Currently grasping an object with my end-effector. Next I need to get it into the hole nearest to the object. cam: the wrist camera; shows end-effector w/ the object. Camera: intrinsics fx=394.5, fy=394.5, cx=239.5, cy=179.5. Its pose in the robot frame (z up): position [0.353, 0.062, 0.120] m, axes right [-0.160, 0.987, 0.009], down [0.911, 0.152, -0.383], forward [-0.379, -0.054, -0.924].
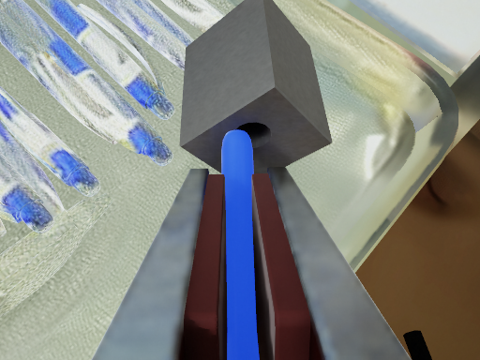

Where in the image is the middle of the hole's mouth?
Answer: (252, 135)

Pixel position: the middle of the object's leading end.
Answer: (236, 133)

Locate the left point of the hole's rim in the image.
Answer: (232, 137)

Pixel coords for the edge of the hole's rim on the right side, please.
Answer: (271, 134)

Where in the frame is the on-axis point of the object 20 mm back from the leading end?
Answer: (239, 224)

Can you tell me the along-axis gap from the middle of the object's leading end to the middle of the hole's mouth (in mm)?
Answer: 2.3

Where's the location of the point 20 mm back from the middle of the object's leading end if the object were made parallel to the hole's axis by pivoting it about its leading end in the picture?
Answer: (240, 215)

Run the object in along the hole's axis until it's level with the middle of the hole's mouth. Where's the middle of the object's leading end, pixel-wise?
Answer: (236, 125)

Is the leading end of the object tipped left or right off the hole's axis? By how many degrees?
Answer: 1 degree right

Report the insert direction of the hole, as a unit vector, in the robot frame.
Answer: [-0.95, -0.19, -0.23]

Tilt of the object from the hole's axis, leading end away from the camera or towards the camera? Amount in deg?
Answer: 12 degrees towards

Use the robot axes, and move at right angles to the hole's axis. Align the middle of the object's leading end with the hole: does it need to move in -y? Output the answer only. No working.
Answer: no

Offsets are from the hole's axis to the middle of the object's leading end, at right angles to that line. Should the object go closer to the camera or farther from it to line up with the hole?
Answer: Farther
